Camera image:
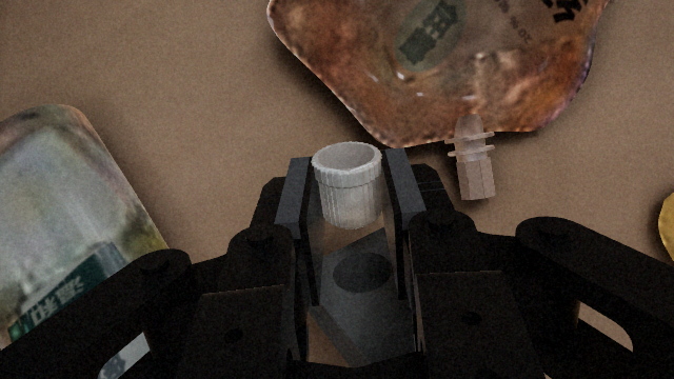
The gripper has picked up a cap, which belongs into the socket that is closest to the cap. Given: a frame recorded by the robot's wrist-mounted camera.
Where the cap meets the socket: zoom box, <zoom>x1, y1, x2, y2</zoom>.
<zoom>240, 110, 460, 330</zoom>
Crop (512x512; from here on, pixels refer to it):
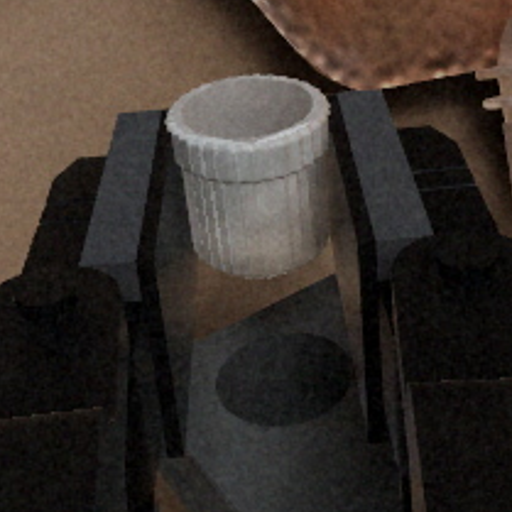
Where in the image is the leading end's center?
(261, 244)
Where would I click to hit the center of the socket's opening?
(283, 377)
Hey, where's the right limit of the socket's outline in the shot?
(352, 364)
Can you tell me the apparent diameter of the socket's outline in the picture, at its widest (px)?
138
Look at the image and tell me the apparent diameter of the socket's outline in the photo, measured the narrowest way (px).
92
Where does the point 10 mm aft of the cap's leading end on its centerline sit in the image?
(253, 170)
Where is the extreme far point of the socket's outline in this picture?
(275, 334)
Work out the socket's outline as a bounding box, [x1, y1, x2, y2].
[216, 332, 353, 426]
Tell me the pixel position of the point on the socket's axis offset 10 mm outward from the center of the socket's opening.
(271, 313)
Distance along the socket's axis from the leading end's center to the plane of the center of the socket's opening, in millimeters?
18.9 mm
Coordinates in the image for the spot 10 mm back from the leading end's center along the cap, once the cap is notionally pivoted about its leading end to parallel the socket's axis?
(248, 171)
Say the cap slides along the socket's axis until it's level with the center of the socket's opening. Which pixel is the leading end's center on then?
(284, 367)
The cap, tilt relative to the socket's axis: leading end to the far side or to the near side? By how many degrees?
0.8° to the near side
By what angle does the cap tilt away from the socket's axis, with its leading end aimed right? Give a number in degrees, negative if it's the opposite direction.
-3.9
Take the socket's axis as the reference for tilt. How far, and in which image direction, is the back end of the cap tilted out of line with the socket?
3.9° to the right
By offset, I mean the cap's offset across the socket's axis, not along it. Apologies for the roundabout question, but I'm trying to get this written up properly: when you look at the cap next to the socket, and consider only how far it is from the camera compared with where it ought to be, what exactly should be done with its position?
Move it closer to the camera
